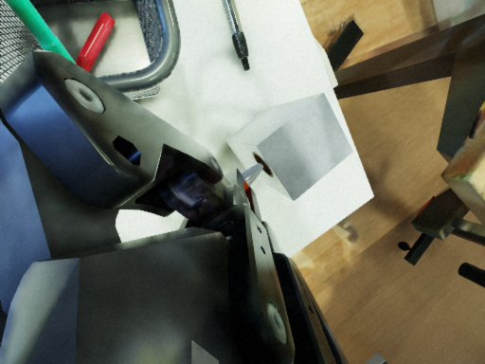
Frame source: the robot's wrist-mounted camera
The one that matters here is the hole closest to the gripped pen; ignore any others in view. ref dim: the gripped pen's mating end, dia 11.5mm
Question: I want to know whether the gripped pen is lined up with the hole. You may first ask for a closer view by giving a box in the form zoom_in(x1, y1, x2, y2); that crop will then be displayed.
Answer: zoom_in(200, 120, 300, 220)
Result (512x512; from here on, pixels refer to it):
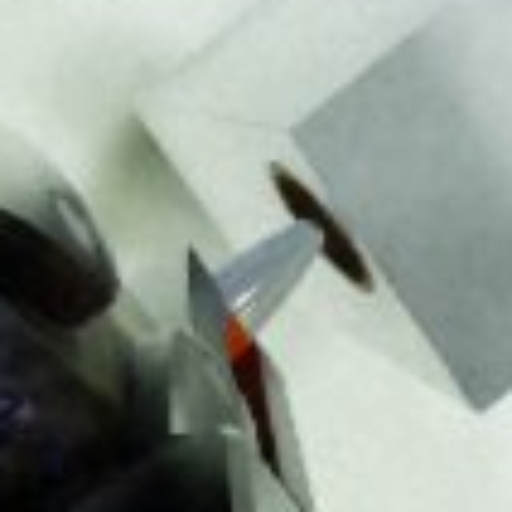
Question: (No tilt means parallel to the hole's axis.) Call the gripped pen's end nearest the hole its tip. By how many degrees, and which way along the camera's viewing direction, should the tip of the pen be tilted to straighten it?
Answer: 9° toward the camera
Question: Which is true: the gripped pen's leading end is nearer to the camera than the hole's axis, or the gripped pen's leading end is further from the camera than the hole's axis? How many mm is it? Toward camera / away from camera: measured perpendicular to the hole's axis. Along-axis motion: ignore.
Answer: Can't tell exactly from this view: somewhere between 6.0 mm nearer and 6.0 mm further. I'd look again from closer, or from another side.
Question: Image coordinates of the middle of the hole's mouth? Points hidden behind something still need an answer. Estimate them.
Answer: (320, 228)
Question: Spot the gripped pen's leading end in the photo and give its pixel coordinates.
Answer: (313, 231)
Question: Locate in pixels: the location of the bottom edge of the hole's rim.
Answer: (363, 282)
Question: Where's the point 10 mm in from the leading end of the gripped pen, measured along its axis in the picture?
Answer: (255, 284)
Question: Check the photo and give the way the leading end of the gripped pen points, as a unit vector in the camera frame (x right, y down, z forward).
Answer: [0.72, -0.65, 0.25]
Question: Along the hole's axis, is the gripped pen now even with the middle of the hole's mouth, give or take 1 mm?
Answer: yes
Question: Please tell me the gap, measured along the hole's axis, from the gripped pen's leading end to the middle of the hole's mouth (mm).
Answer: 0.9 mm
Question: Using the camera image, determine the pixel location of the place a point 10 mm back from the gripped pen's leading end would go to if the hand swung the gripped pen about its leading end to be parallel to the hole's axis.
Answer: (250, 282)
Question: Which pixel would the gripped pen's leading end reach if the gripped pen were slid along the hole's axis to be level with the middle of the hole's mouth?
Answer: (318, 226)
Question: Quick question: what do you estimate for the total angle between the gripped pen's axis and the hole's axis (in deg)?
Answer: 10 deg
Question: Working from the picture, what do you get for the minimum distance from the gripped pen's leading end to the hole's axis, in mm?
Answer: 0.3 mm
